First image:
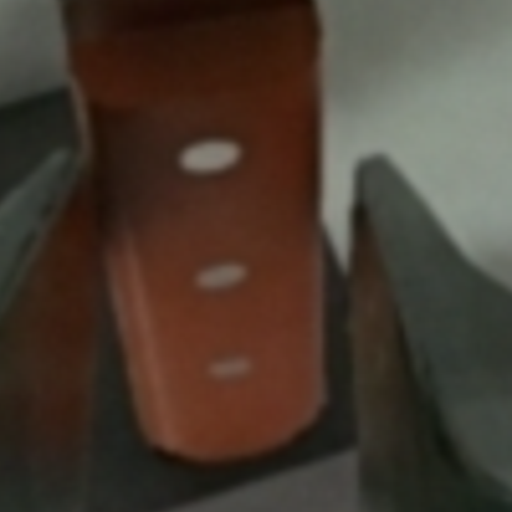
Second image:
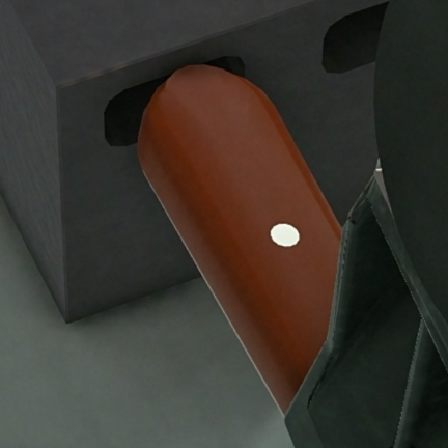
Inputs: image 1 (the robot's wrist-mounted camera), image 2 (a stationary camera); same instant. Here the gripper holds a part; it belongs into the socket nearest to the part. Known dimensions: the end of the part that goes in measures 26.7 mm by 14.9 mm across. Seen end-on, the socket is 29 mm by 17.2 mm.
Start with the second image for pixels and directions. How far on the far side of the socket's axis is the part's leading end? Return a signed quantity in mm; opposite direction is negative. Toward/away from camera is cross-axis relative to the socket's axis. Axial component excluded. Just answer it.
-2.9
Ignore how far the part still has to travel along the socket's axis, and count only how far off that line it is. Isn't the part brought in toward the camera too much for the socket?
Yes
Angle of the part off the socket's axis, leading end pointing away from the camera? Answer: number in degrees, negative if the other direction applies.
-1
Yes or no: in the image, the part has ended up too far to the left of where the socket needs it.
No
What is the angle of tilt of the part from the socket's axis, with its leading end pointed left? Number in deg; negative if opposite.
0
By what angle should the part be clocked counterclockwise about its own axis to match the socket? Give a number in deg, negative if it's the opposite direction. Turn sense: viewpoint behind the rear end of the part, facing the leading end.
9
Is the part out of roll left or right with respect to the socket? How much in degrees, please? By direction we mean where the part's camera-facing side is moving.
9° right
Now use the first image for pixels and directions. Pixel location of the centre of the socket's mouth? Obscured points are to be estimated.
[229, 390]
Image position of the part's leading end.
[229, 410]
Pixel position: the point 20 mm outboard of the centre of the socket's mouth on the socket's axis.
[225, 349]
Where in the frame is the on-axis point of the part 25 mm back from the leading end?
[224, 357]
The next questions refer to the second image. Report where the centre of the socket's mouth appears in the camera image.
[174, 101]
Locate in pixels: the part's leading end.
[182, 92]
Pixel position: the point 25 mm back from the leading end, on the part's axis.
[237, 189]
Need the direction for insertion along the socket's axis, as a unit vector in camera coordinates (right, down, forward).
[-0.42, -0.72, 0.56]
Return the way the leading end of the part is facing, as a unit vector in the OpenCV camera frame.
[-0.41, -0.73, 0.55]
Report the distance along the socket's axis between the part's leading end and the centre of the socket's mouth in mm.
1.1 mm
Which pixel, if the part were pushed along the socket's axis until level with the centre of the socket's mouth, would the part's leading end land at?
[180, 88]
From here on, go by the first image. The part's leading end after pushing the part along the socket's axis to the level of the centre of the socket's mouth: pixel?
[230, 412]
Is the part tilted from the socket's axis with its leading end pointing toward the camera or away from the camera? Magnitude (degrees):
1° toward
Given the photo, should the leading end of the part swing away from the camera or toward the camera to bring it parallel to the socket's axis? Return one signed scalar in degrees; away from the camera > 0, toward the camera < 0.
1
